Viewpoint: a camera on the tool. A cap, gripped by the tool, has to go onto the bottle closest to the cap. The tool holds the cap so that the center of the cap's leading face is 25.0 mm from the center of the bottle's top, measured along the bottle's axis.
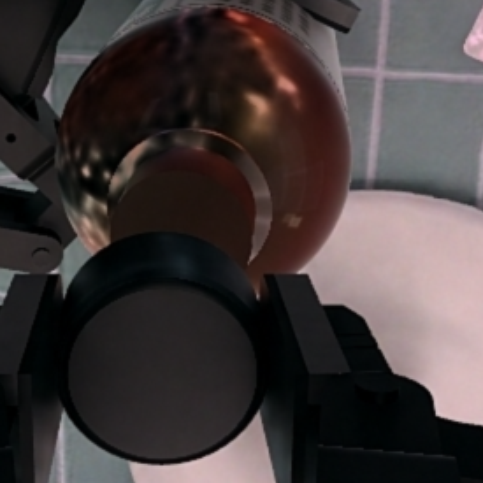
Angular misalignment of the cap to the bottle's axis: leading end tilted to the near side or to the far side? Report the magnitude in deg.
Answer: far side, 3.4 degrees
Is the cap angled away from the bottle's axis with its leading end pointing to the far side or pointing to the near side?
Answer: far side
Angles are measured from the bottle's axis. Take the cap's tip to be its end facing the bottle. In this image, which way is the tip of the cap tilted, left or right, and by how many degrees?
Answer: Left, 7.4 degrees
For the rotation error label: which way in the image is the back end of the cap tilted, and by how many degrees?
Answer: Right, 7.4°
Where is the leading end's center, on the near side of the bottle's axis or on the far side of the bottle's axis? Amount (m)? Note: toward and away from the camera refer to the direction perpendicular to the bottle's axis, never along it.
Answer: far side, 0.0040 m
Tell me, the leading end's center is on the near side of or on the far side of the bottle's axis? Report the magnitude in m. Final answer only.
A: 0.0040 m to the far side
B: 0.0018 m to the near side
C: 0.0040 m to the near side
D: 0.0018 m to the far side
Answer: A
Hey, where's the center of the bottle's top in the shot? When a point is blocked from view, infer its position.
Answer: (180, 239)
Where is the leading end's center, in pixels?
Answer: (160, 324)
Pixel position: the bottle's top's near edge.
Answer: (198, 172)
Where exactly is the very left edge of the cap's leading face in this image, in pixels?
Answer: (62, 302)
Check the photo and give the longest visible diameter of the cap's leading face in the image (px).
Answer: 201 px
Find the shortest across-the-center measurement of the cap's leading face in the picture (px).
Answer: 182 px
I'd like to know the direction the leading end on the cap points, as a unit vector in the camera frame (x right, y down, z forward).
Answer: [-0.02, -0.31, 0.95]
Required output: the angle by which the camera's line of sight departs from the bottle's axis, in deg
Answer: 22.9 degrees
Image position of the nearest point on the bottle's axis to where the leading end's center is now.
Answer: (163, 300)
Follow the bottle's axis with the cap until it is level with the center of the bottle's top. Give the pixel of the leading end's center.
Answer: (178, 260)
